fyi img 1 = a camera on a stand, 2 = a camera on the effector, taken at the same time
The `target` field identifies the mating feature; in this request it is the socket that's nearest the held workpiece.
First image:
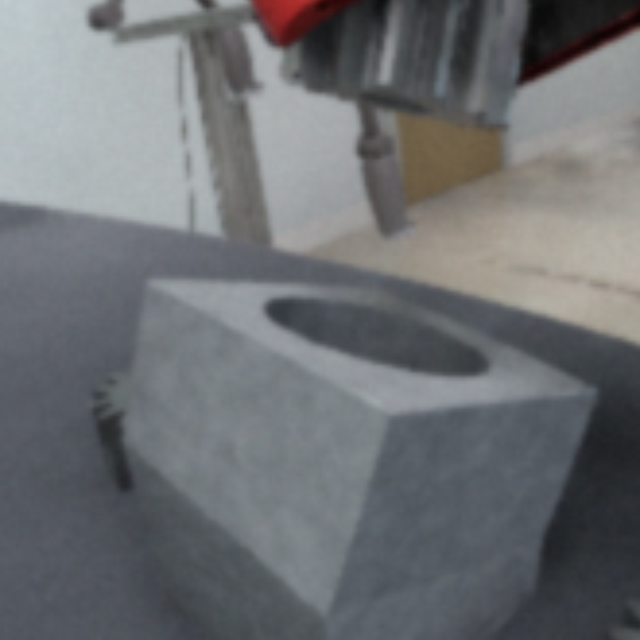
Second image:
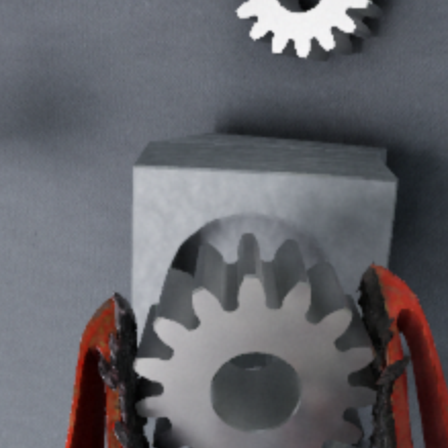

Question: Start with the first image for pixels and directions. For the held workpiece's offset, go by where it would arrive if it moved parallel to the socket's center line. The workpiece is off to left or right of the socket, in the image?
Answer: Left
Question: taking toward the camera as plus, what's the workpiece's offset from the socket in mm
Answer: -5.2 mm
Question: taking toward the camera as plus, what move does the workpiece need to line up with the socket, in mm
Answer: +5.2 mm
